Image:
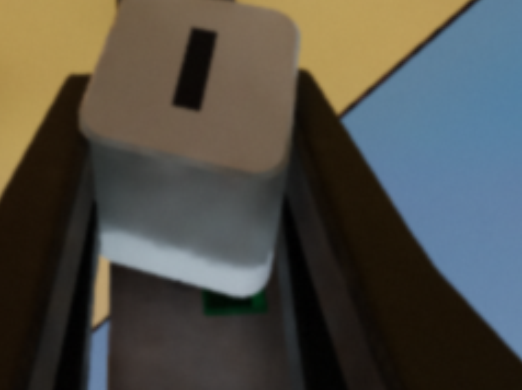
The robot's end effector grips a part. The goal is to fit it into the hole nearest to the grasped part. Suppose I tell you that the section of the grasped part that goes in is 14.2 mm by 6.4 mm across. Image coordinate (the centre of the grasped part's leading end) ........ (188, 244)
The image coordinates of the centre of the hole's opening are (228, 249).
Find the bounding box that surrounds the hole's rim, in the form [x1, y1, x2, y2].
[197, 196, 264, 309]

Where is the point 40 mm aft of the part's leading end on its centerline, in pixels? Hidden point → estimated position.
(196, 87)

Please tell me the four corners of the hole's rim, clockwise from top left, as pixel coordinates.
(197, 198), (247, 196), (264, 306), (206, 309)

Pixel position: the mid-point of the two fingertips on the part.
(186, 96)

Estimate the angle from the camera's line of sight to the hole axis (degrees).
27°

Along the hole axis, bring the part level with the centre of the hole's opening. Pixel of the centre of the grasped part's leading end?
(188, 247)

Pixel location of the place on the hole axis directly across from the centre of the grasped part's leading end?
(228, 246)

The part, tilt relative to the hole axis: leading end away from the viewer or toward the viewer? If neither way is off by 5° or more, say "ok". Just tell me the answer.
ok

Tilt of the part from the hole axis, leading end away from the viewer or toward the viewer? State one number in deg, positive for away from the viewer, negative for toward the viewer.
1

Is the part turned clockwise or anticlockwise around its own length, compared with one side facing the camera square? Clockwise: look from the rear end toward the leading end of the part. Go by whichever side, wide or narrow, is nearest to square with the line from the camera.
clockwise

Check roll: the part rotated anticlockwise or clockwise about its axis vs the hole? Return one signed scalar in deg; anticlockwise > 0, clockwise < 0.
-17

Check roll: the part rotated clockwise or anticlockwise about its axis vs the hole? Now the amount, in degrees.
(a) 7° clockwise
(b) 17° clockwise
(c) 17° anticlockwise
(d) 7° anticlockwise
b

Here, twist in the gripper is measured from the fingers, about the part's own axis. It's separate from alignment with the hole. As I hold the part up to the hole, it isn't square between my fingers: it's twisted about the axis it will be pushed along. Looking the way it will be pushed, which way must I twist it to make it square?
Counterclockwise

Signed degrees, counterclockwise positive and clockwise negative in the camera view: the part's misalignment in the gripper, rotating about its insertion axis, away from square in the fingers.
-14°
